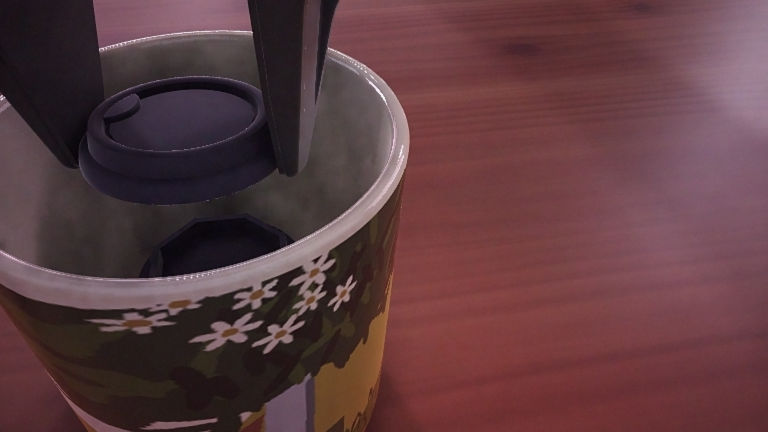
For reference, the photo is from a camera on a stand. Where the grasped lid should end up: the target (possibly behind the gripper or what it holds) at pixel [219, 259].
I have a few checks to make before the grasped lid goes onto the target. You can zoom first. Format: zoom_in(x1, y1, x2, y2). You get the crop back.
zoom_in(0, 0, 420, 420)
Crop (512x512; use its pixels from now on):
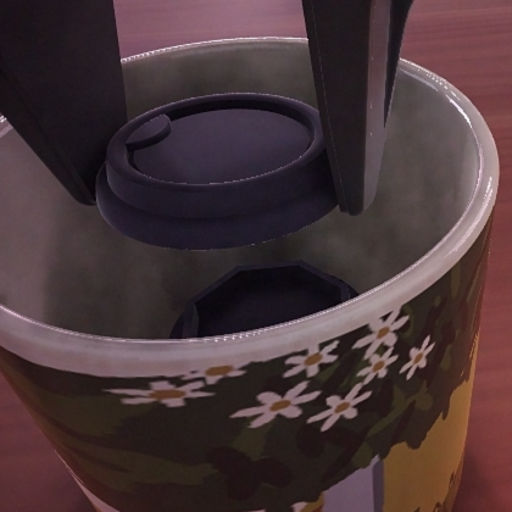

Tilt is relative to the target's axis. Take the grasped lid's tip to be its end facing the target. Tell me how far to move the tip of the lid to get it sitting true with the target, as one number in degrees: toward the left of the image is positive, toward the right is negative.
-2°

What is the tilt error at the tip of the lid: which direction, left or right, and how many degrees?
Left, 2°

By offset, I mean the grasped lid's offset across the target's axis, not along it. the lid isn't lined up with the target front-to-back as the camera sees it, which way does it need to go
back, away from the camera

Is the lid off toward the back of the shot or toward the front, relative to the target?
Toward the front

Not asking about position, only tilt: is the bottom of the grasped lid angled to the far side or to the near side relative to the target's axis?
Near side
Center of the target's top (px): [267, 316]
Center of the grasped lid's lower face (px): [229, 181]
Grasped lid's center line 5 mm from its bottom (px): [224, 150]
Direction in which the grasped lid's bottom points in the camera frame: [-0.01, 0.81, 0.58]
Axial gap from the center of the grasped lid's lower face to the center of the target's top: 30 mm
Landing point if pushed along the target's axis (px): [262, 327]
